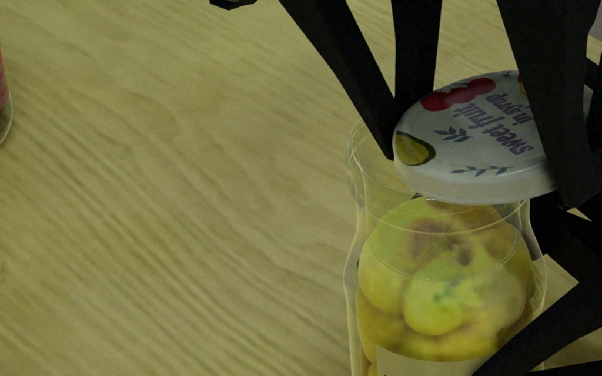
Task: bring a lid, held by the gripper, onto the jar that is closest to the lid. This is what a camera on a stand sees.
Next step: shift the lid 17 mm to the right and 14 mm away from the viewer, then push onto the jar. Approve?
No. That move goes the wrong way. Tilt the lid's top 8 degrees to the right and 6 degrees toward the viewer, pivoting on its leading end. Move the lid 17 mm to the left and 14 mm away from the viewer. Then push it straight on.
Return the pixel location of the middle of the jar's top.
[441, 141]
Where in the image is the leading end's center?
[501, 147]
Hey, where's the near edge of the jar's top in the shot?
[440, 199]
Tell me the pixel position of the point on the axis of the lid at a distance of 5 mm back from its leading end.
[498, 131]
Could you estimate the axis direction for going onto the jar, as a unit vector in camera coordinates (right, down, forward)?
[0.07, 0.79, 0.61]
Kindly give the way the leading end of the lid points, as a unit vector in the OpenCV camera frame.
[0.20, 0.84, 0.51]
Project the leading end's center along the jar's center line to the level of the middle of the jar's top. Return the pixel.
[500, 170]
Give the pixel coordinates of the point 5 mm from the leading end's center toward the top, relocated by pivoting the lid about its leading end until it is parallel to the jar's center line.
[501, 132]
